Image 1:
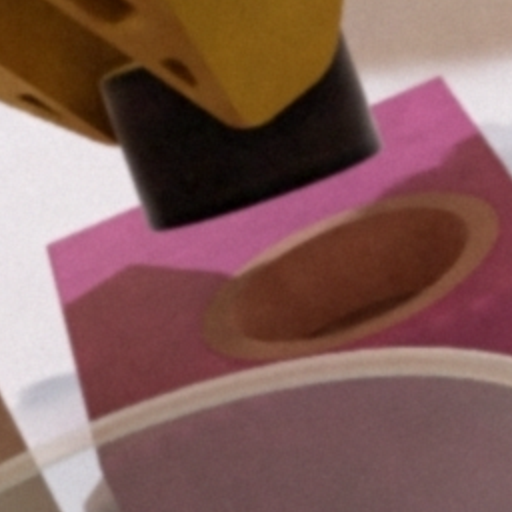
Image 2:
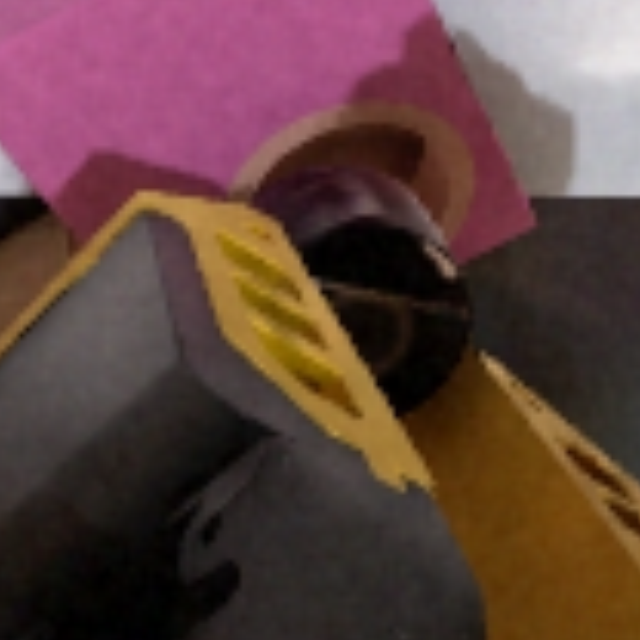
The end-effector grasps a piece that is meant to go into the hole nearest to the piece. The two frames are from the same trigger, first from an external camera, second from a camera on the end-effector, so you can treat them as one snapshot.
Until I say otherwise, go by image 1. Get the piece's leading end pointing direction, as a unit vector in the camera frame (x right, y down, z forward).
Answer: [0.33, 0.92, 0.19]
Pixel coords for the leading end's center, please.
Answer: [266, 189]
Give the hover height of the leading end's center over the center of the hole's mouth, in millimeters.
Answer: 12.7 mm
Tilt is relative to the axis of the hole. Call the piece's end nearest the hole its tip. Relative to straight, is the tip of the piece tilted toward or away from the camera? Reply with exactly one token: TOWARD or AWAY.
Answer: TOWARD
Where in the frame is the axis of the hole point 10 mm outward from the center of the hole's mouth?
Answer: [319, 203]
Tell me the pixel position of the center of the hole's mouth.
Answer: [348, 273]
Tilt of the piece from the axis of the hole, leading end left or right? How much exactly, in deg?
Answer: Left, 3.3 deg
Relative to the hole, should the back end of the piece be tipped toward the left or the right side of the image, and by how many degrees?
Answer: Toward the left side, 3.3 degrees
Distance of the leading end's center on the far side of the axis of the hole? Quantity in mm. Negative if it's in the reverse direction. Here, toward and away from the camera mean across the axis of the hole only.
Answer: 4.5
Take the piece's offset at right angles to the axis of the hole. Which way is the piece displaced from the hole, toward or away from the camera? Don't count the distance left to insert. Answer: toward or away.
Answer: away
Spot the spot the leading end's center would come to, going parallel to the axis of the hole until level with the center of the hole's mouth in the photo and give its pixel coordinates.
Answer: [303, 276]
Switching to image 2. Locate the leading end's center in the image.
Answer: [329, 262]
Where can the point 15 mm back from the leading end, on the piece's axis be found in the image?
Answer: [352, 315]
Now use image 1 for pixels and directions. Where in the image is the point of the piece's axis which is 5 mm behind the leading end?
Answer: [253, 151]
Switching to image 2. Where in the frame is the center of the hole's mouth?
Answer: [349, 207]
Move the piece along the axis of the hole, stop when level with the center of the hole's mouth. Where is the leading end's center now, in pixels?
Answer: [306, 204]
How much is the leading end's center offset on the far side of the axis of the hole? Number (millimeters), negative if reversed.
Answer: -3.9
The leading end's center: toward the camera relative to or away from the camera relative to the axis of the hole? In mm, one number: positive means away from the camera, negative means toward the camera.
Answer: -3.9
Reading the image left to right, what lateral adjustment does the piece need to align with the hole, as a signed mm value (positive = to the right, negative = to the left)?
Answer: +5.8 mm
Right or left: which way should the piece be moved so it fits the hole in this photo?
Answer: right
